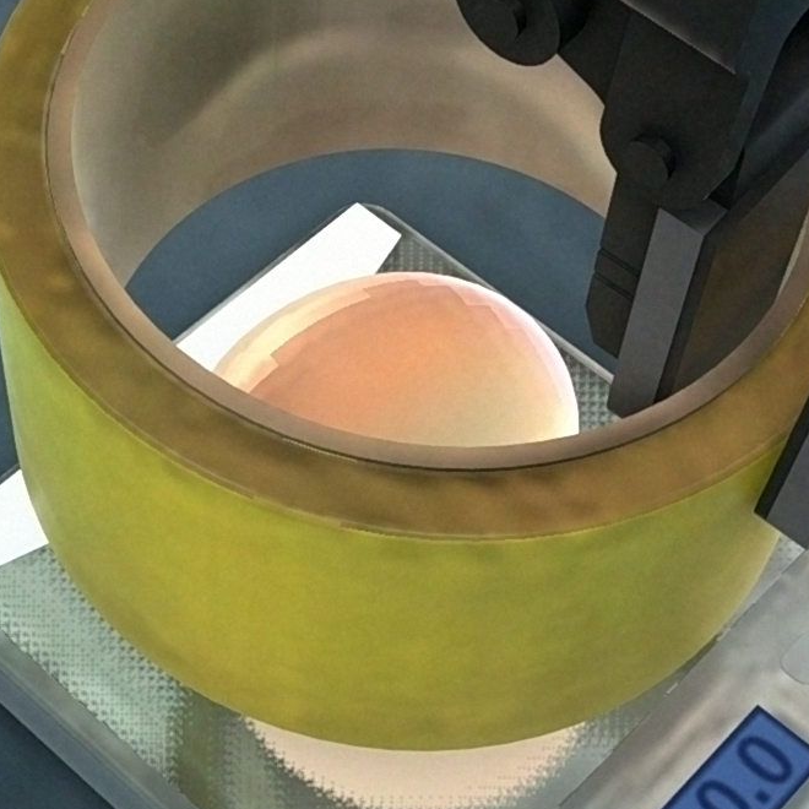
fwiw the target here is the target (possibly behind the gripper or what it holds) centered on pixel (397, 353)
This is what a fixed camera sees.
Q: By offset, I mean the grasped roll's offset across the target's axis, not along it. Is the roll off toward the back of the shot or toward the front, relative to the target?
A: Toward the front
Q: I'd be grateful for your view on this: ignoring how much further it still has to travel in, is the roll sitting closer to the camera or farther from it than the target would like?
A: closer
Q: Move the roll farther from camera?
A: Yes
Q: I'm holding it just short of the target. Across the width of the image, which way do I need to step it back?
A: To the left.
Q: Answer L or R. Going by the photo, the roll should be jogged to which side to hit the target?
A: L
